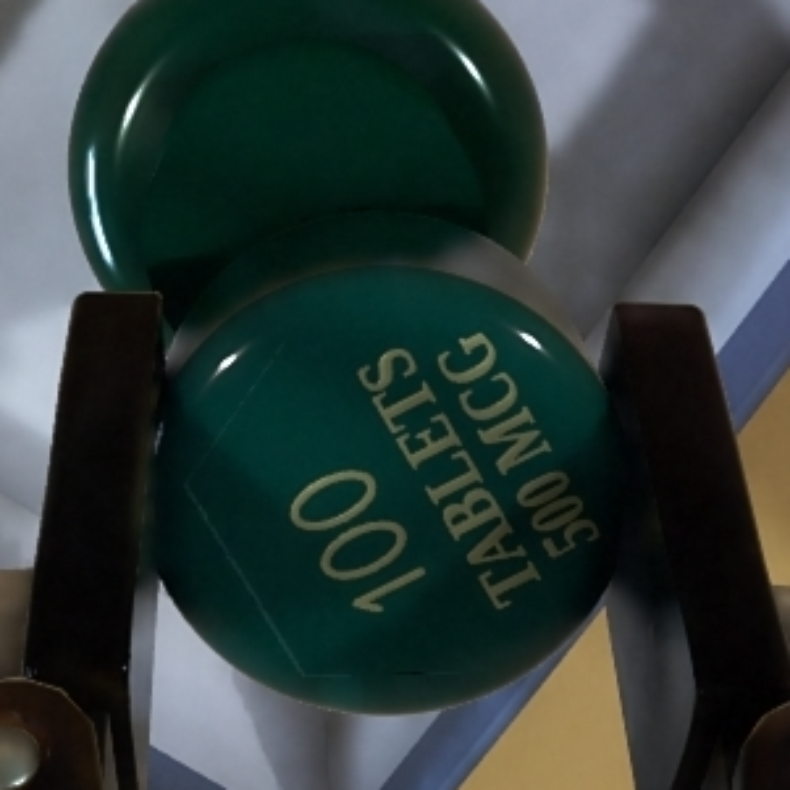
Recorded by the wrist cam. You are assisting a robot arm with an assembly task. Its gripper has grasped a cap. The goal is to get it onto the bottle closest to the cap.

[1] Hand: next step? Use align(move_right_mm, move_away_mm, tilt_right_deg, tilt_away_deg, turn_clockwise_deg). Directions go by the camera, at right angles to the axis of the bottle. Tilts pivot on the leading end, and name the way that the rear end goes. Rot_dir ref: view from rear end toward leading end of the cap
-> align(-3.0, -17.0, 1, -3, 0)
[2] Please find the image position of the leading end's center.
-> (375,416)
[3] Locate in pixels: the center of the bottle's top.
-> (314,237)
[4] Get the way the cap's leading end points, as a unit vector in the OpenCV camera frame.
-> [0.04, -0.24, 0.97]
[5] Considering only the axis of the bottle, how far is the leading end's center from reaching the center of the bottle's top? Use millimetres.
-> 1.3 mm
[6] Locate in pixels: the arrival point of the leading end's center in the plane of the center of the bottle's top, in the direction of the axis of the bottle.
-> (374,411)
